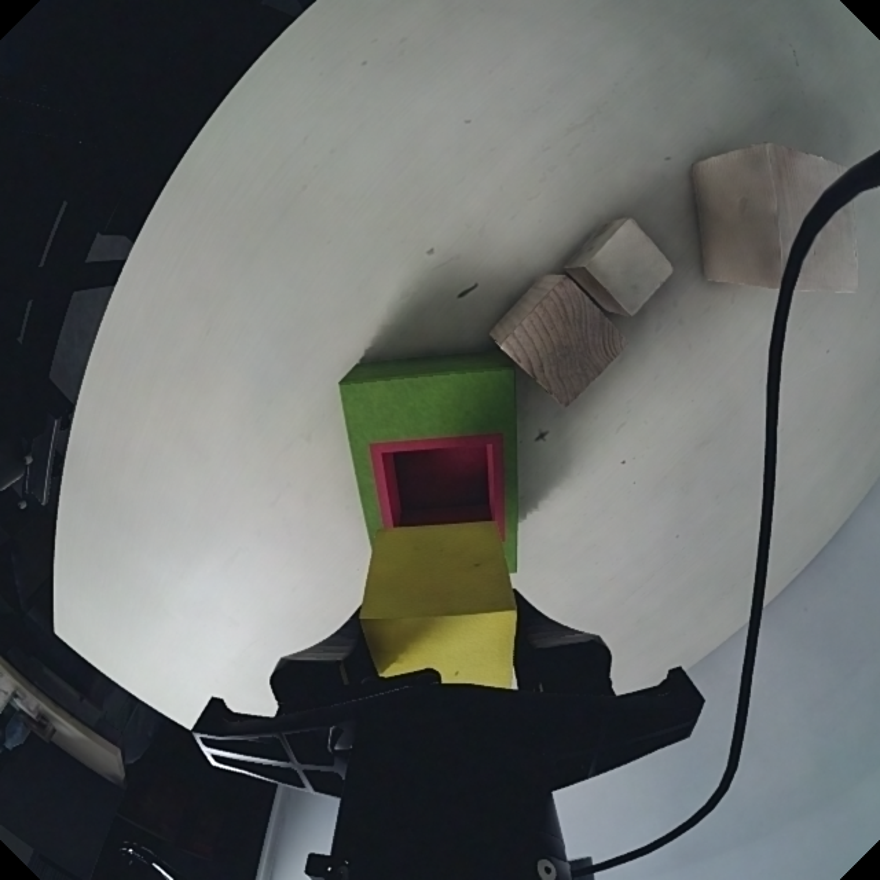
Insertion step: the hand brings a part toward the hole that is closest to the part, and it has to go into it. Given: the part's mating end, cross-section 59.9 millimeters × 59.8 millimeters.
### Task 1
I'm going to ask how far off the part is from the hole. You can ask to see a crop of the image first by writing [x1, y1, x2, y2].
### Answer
[280, 330, 620, 670]
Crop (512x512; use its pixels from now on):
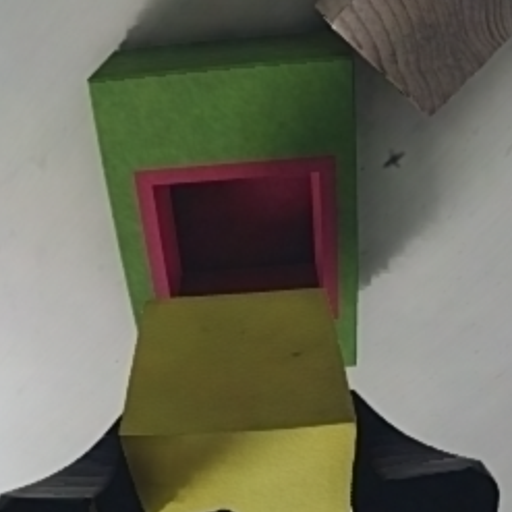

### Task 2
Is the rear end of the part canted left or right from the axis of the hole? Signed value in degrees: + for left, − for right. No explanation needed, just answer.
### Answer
-1.3
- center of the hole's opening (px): (242, 251)
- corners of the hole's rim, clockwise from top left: (150, 185), (319, 171), (324, 309), (174, 320)
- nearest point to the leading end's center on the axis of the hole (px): (241, 306)
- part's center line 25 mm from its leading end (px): (242, 412)
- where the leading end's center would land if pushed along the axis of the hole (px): (241, 304)
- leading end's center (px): (241, 362)

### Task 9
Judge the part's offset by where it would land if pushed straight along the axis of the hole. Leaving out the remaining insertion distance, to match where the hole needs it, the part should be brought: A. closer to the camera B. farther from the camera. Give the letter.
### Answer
A

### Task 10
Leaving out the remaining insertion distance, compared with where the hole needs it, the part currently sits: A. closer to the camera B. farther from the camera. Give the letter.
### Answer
B

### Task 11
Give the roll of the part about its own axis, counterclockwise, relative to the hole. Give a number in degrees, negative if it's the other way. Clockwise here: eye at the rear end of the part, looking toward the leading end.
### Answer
-1.0
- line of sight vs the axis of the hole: 30.6°
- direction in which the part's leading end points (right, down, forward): [-0.02, -0.39, 0.92]
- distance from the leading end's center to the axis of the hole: 24.5 mm
